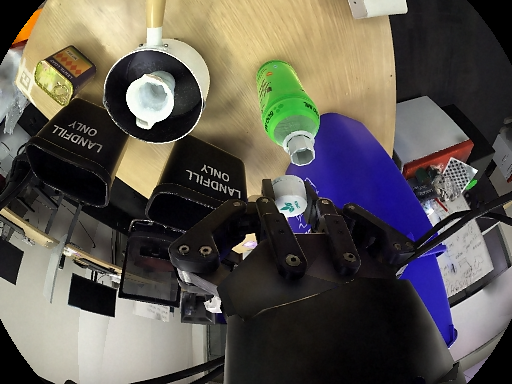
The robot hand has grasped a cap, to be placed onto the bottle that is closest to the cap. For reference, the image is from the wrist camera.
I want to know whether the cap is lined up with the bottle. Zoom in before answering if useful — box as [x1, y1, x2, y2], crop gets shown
[210, 120, 330, 240]
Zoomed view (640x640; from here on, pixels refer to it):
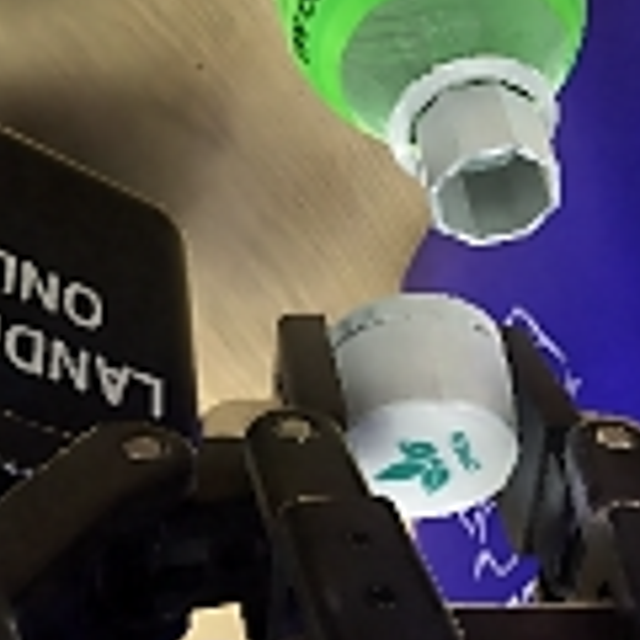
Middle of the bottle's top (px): (495, 197)
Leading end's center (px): (408, 358)
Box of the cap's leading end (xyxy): [315, 291, 501, 417]
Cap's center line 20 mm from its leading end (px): (422, 461)
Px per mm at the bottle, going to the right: 5.7
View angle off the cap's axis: 49 deg
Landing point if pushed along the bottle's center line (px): (384, 223)
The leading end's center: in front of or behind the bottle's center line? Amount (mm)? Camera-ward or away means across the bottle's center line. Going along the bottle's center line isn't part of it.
0 mm
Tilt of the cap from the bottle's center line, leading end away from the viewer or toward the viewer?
Away
